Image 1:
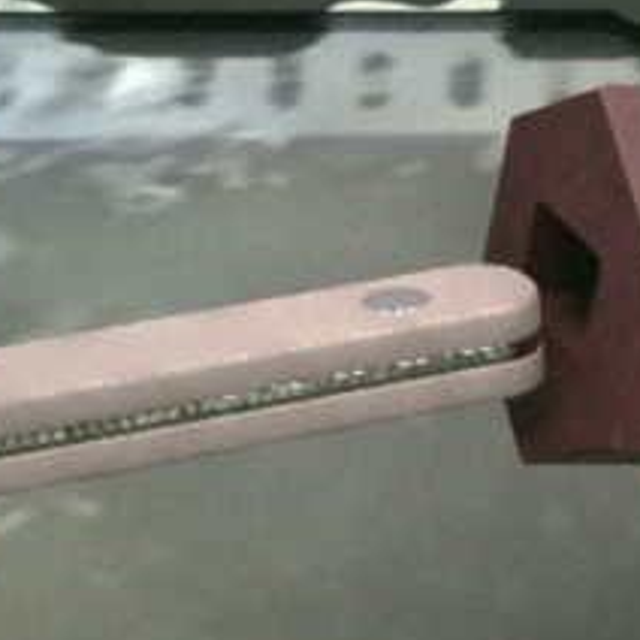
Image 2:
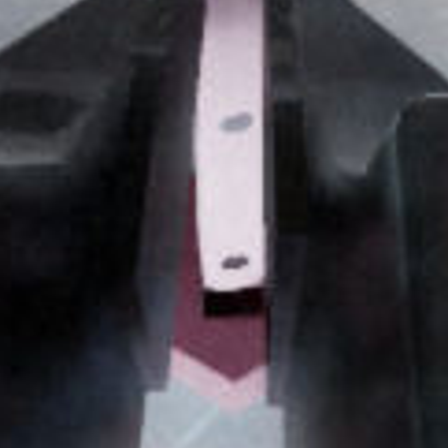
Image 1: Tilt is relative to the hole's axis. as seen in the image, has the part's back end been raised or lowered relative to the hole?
it's been lowered.

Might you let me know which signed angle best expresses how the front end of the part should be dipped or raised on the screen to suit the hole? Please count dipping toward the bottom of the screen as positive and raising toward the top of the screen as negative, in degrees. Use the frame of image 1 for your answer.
+11°

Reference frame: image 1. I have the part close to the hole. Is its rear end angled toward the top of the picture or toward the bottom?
Bottom

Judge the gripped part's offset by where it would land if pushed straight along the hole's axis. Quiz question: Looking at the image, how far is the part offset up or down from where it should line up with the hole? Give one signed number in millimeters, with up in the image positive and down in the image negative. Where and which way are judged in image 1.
-3 mm

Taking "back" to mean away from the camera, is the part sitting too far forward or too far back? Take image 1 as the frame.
too far back

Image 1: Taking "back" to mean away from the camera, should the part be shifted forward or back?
forward

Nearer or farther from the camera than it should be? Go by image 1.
farther

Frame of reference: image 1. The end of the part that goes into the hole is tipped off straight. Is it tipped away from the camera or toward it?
toward

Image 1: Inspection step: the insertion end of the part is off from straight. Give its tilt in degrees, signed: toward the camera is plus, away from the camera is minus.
6°

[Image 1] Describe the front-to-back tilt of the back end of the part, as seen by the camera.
Leaning away from the camera

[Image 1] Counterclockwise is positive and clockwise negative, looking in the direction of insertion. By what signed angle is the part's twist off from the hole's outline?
+7°

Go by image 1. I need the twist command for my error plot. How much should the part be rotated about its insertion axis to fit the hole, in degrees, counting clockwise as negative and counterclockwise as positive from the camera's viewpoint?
-7°

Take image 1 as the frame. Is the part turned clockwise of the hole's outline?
No.
